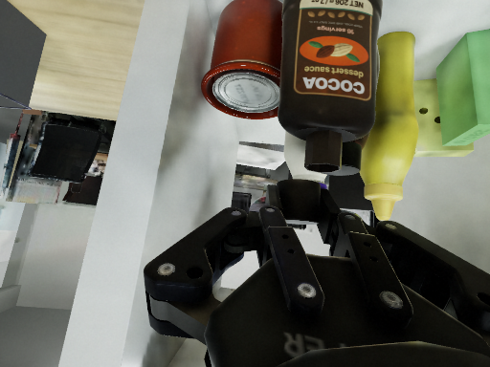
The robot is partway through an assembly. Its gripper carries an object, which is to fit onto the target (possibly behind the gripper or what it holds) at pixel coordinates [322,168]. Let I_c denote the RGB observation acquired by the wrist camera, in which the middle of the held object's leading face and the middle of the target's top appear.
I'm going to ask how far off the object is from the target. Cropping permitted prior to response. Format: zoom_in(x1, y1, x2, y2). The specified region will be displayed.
zoom_in(200, 110, 330, 240)
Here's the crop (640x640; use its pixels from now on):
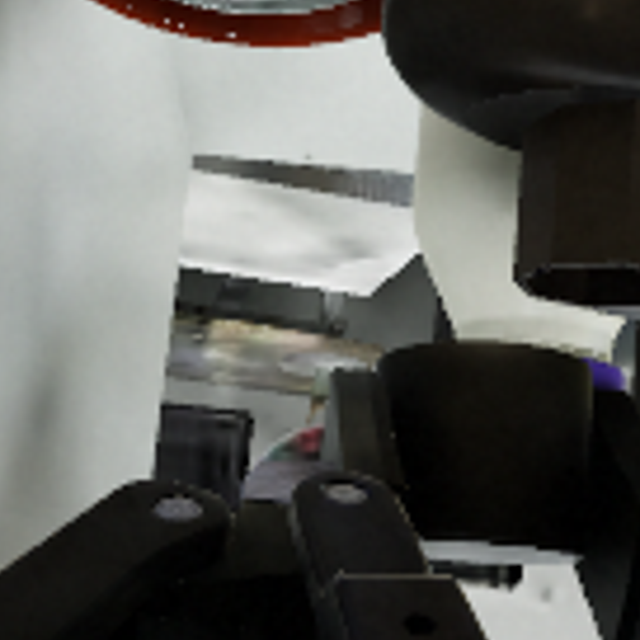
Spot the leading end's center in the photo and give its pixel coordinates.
(481, 367)
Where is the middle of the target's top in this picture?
(601, 287)
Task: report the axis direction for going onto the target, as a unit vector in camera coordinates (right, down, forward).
[0.12, -0.98, 0.18]
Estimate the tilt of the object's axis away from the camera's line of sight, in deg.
75.6°
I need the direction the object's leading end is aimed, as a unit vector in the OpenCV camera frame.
[0.09, -0.97, 0.24]
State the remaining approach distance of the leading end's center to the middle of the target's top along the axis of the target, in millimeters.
13.1 mm
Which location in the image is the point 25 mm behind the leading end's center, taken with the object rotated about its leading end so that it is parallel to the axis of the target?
(467, 543)
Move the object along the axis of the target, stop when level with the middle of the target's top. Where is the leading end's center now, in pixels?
(488, 279)
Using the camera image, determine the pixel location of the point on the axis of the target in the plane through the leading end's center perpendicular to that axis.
(596, 377)
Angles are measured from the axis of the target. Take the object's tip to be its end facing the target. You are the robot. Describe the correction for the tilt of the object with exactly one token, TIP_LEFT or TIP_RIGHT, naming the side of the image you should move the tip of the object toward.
TIP_RIGHT
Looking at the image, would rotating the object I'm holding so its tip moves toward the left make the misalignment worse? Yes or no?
Yes
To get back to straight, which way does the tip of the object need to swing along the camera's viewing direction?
Toward the camera
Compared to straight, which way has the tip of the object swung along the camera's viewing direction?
Away from the camera
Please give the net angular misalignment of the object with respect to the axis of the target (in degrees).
3.6°
